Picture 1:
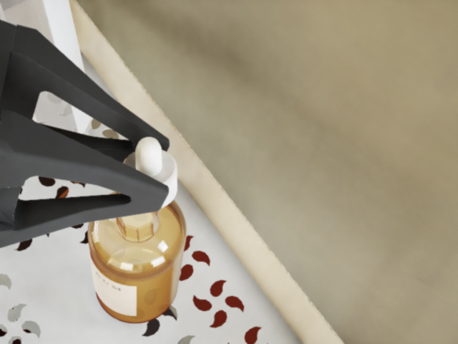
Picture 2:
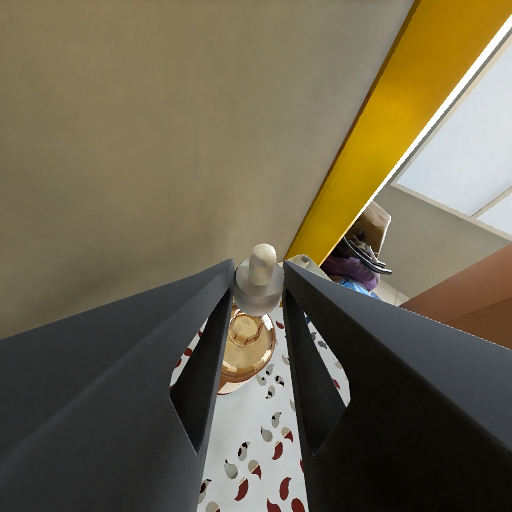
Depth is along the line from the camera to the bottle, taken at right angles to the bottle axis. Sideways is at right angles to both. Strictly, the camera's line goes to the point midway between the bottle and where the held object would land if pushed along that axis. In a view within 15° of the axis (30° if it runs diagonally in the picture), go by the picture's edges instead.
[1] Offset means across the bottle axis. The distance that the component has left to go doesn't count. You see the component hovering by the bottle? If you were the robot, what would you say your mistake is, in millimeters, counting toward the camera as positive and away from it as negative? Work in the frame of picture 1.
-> +0.9 mm
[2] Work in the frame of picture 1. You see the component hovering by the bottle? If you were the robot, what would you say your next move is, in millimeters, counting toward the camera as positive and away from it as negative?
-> -0.9 mm
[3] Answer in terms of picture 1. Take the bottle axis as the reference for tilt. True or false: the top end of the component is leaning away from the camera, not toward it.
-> True
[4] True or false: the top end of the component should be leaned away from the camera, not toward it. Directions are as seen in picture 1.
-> False
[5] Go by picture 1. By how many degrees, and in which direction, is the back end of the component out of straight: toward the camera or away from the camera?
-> 11°, away from the camera
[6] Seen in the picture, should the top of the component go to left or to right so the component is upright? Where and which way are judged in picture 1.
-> right
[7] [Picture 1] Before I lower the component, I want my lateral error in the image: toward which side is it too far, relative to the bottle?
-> The right.
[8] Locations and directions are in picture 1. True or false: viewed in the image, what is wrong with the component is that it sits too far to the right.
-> True
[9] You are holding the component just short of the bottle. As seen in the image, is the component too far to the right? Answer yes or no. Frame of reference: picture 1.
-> Yes
